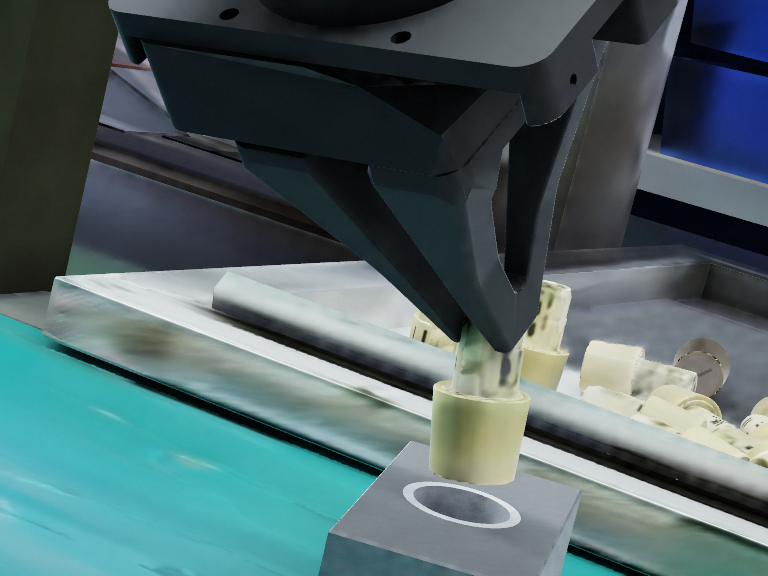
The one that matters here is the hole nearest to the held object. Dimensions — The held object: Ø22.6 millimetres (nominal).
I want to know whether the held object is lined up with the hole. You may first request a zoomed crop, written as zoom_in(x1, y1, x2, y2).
zoom_in(260, 246, 590, 576)
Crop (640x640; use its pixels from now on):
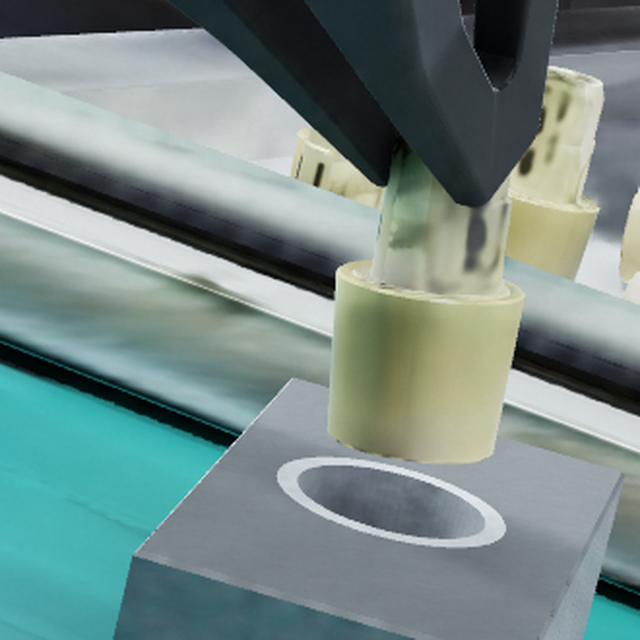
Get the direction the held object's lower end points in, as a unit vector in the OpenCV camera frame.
[-0.12, 0.98, 0.14]
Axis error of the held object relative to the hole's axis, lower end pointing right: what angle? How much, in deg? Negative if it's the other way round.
6
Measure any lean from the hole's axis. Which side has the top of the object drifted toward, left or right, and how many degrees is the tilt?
Left, 6°
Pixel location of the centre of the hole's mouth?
[391, 501]
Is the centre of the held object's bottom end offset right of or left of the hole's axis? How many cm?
right, 0.05 cm
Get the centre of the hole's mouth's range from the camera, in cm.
47.2 cm
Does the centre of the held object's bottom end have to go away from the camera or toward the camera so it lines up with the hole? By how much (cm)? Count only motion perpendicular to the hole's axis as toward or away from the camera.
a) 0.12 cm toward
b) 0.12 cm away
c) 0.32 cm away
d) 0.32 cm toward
c
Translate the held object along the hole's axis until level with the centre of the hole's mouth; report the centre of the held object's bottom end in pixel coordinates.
[393, 510]
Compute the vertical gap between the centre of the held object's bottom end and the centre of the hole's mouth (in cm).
0.85 cm
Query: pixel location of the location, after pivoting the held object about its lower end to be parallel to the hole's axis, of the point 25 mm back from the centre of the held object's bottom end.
[459, 241]
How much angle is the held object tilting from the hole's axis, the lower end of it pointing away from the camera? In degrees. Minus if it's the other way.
-4
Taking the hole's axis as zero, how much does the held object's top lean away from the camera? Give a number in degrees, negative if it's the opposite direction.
4
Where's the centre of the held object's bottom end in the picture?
[409, 443]
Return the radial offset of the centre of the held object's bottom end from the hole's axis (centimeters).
0.33 cm
